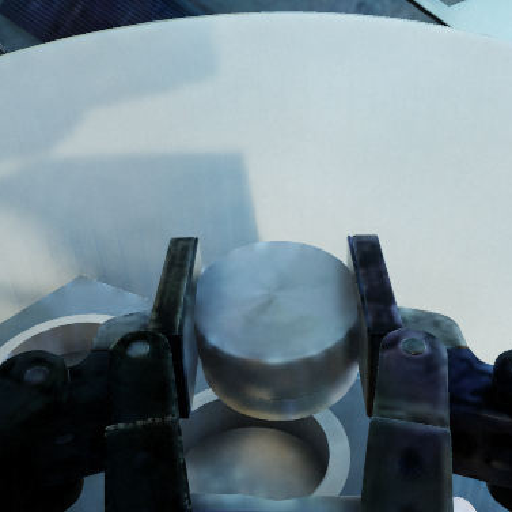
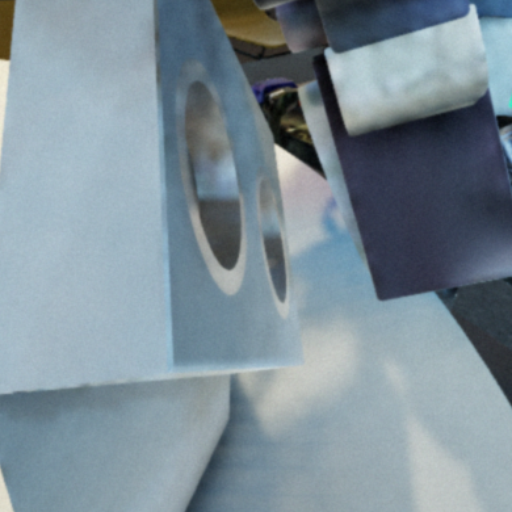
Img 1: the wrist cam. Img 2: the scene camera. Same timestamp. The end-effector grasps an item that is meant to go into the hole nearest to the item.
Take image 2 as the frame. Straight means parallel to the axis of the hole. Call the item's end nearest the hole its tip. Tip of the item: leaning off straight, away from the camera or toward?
Away

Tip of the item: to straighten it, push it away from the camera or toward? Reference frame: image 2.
Toward

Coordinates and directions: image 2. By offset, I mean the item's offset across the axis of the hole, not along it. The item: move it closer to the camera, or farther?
Farther

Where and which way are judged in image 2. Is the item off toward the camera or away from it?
toward

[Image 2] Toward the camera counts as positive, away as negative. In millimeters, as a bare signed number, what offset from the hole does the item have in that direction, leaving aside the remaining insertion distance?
9.4

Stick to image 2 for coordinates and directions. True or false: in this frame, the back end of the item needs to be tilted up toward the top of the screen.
False

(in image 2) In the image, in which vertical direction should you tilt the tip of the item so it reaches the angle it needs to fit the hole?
Up

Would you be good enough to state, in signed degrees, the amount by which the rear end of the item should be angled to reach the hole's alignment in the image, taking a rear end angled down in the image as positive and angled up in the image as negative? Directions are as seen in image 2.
+11°

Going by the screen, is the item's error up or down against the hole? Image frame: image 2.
The error is down on the screen.

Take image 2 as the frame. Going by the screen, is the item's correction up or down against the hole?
The correction is up on the screen.
